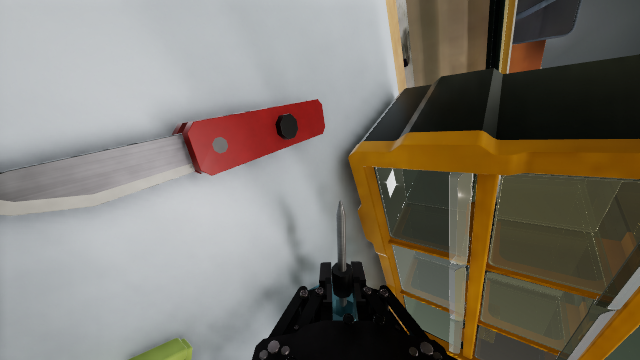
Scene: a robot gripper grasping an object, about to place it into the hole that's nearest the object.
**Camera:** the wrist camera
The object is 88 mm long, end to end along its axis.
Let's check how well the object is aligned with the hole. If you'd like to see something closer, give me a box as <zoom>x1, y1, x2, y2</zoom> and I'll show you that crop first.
<zoom>300, 230, 410, 340</zoom>
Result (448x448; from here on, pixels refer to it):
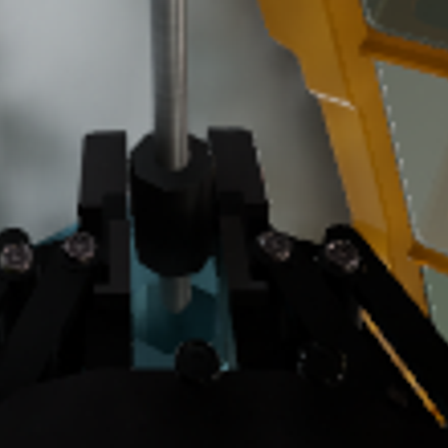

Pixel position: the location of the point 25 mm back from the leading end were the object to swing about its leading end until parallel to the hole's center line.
(173,185)

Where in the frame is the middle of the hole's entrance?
(173,315)

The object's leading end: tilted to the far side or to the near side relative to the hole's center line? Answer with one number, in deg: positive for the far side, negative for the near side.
10

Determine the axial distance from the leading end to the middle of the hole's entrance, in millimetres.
2.0

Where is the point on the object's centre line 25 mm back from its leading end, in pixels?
(172,202)

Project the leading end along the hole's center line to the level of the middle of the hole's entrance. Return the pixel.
(175,315)

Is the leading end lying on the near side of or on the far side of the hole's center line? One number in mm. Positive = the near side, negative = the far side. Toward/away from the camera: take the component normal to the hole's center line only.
0.1

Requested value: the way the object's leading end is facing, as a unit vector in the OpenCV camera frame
[0.05, 0.93, 0.36]

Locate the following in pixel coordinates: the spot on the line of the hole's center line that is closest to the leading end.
(173,305)

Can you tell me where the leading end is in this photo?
(174,306)
